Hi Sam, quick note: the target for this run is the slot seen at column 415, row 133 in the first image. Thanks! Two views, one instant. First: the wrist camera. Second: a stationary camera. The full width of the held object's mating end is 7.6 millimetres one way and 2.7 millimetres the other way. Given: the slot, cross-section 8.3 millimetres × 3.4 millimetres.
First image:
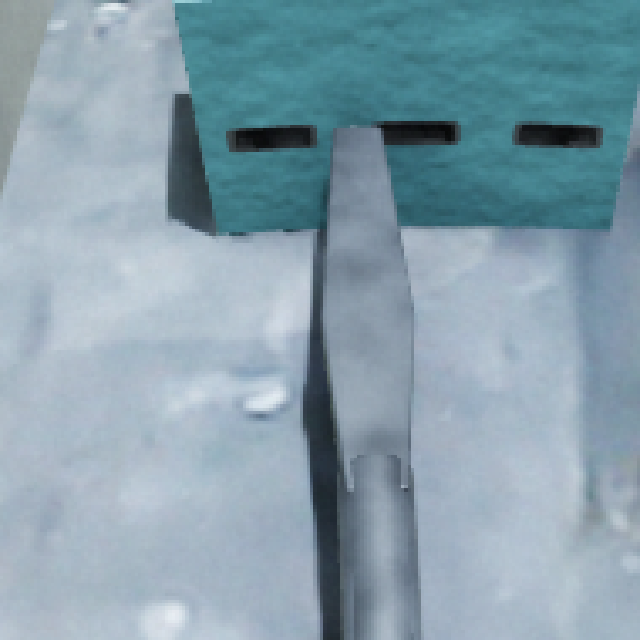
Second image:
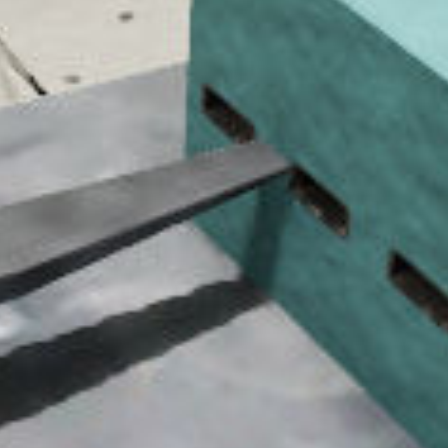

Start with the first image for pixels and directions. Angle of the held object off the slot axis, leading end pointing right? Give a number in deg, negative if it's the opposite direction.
0
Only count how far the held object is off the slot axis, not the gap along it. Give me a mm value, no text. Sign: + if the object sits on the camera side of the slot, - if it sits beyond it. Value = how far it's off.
1.8
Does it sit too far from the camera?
No.
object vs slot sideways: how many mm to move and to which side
6.1 mm, right
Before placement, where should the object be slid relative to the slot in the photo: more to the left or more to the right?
It should be slid more to the right.
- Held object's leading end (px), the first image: (357, 128)
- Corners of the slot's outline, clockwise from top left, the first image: (376, 123), (454, 122), (454, 143), (376, 144)
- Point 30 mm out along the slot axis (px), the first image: (429, 328)
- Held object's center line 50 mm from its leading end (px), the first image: (376, 487)
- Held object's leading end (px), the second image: (276, 155)
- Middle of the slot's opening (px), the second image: (318, 200)
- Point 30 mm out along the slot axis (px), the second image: (35, 306)
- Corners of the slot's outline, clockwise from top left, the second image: (294, 162), (347, 209), (343, 238), (291, 192)
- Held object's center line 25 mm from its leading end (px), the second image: (46, 236)
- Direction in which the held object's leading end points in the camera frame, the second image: [0.81, -0.32, 0.50]
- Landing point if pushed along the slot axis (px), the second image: (282, 153)
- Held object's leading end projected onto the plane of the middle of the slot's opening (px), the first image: (356, 124)
